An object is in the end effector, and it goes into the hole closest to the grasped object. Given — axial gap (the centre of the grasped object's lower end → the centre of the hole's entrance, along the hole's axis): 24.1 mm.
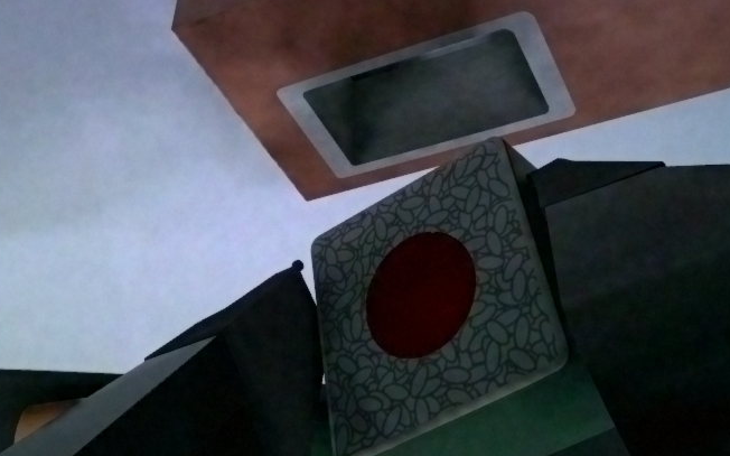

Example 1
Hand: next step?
Swing the object's tail end 9° left and 2° closer to the camera, pivoting on its leading end. Roll it 13° clockwise, as seen from its tail end. Then slide it straight in.

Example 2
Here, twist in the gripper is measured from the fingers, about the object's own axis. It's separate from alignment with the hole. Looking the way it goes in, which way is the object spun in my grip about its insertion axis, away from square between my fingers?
Counterclockwise

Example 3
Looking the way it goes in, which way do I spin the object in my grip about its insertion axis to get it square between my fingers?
Clockwise

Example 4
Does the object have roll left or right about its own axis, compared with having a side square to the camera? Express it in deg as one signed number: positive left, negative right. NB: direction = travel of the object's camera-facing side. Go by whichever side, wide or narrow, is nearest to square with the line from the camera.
+25
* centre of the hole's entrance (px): (425, 102)
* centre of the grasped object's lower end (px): (433, 212)
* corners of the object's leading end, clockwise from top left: (306, 238), (497, 128), (562, 185), (379, 283)
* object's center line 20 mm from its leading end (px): (463, 324)
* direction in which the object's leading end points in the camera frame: [-0.12, -0.70, 0.70]
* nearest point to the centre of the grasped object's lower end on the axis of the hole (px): (433, 212)
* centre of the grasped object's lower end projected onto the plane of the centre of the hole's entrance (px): (426, 102)
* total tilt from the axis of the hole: 10°
